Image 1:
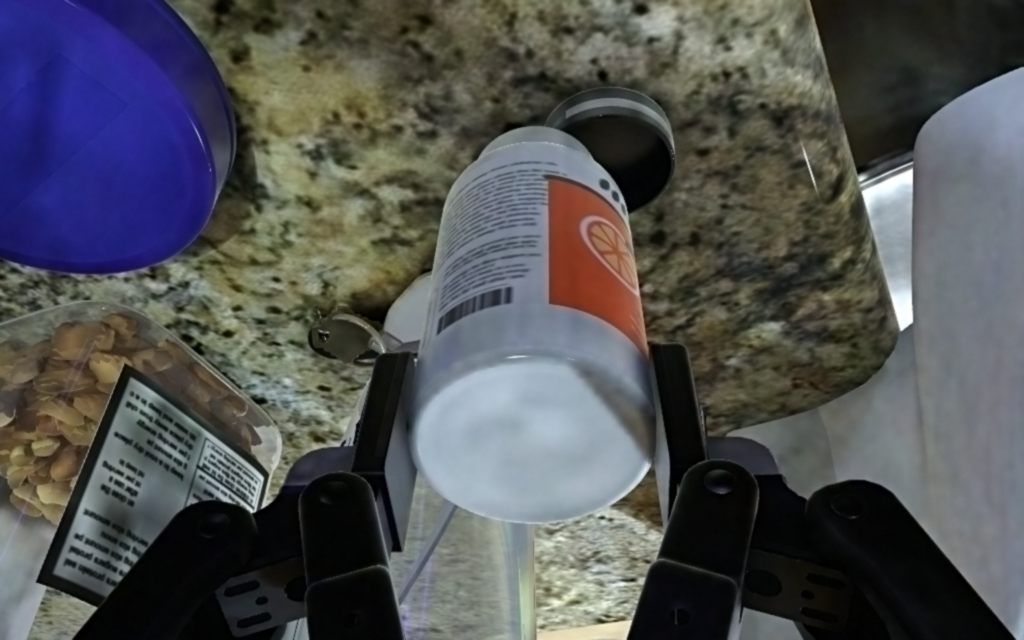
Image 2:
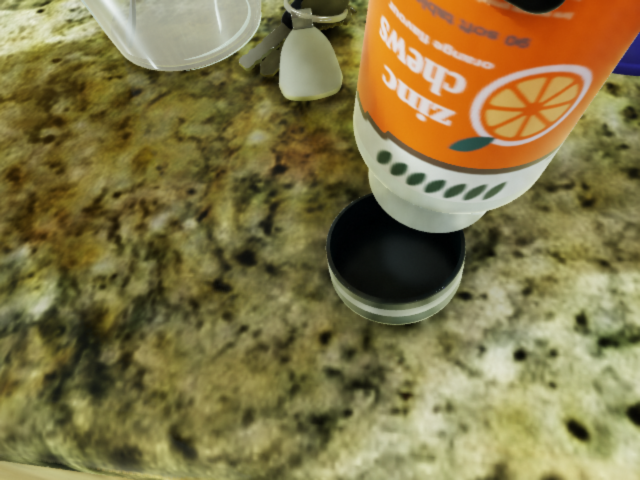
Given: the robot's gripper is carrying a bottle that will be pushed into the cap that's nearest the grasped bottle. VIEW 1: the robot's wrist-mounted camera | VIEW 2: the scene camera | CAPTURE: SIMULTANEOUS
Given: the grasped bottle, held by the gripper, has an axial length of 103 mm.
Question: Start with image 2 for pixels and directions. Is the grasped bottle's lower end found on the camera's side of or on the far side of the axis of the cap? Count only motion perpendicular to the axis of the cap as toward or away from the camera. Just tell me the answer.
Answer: Far side
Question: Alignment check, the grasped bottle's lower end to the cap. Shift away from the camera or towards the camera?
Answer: Towards
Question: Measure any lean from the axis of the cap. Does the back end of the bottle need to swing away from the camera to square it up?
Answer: Yes
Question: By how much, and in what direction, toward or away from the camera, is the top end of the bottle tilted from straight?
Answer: 6° toward the camera
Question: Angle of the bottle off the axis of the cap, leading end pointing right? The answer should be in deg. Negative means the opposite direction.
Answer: -10
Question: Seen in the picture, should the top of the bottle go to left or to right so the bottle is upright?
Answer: left
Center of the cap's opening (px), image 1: x=607, y=169
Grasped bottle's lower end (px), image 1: x=535, y=184
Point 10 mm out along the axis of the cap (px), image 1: x=608, y=192
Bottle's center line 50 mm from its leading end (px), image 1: x=534, y=287
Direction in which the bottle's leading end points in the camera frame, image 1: [0.03, -0.63, 0.78]
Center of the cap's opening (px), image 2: x=394, y=242
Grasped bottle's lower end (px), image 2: x=431, y=177
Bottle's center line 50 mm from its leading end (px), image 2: x=481, y=46
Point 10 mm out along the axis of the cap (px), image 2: x=394, y=221
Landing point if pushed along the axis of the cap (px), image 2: x=430, y=192
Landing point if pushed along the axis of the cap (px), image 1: x=535, y=168
